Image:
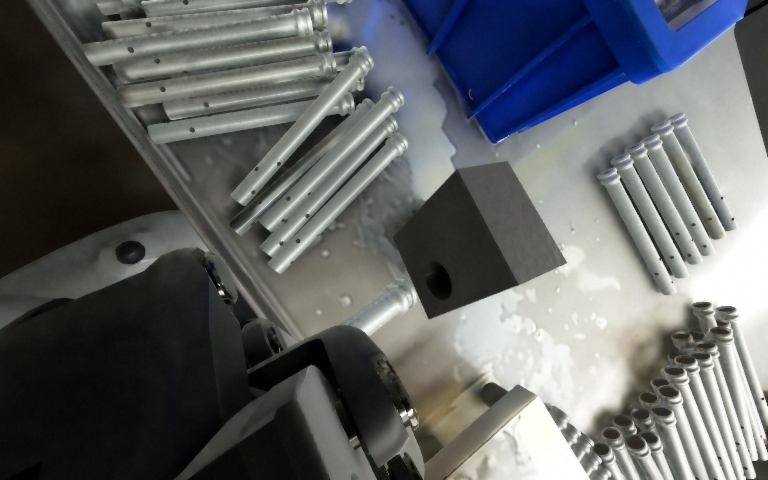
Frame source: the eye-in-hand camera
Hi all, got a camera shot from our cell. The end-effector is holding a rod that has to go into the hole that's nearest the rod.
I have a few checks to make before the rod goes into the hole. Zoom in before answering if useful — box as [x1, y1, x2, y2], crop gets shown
[320, 220, 470, 370]
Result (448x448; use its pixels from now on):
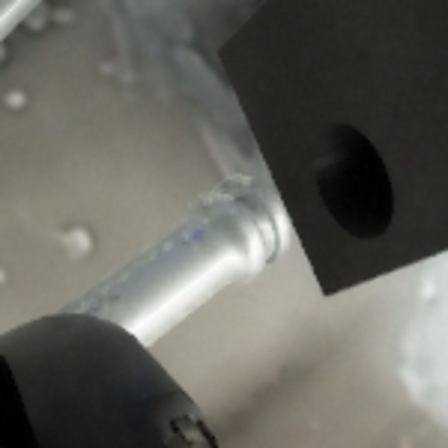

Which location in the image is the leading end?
(257, 213)

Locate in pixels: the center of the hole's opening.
(351, 181)

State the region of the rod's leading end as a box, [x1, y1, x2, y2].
[222, 171, 294, 255]

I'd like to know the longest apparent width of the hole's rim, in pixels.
123 px

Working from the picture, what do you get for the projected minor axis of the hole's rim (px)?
71 px

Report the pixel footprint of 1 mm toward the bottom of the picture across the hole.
6.1

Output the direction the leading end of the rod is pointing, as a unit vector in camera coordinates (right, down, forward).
[0.70, -0.39, 0.60]

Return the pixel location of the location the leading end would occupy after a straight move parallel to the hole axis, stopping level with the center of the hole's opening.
(350, 179)

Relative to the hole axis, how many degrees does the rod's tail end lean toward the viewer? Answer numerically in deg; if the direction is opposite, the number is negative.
6.5

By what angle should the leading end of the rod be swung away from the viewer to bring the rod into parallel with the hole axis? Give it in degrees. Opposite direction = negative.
-6.5

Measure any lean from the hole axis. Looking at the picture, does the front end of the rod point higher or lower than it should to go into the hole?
higher

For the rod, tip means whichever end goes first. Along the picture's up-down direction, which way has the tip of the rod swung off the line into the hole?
Upward
